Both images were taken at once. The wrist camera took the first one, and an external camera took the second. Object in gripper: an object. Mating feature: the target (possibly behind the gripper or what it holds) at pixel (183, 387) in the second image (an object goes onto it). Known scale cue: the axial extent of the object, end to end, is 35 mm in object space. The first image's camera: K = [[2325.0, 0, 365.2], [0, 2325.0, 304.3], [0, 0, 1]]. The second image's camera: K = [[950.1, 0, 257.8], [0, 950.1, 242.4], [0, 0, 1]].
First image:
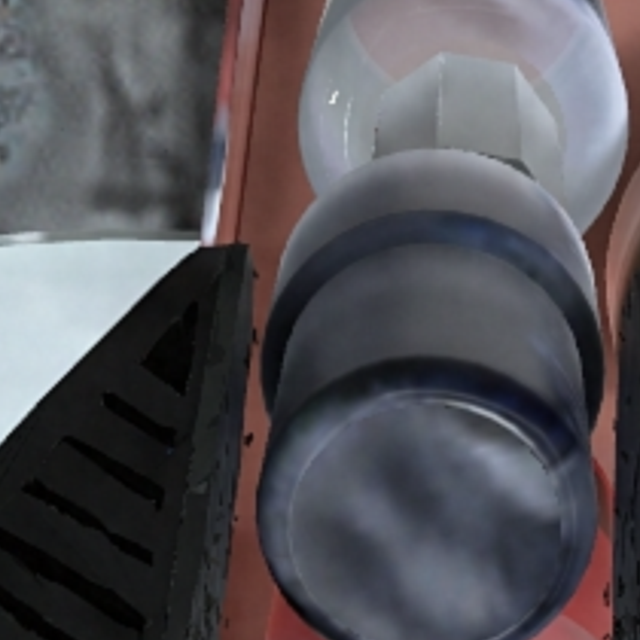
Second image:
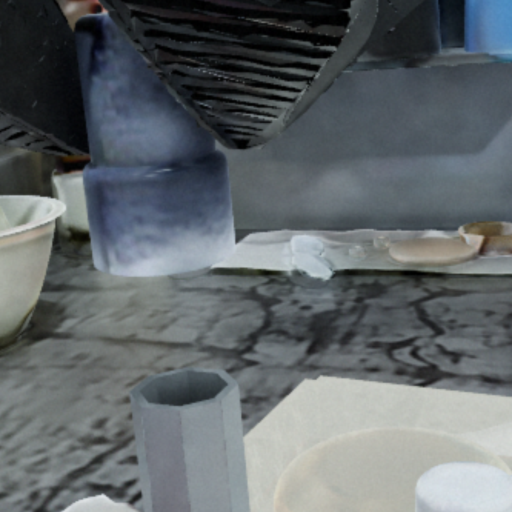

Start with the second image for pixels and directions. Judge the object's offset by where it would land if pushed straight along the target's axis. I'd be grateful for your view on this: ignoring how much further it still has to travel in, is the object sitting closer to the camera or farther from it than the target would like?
farther
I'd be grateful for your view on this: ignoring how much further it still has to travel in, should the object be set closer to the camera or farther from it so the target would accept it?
closer
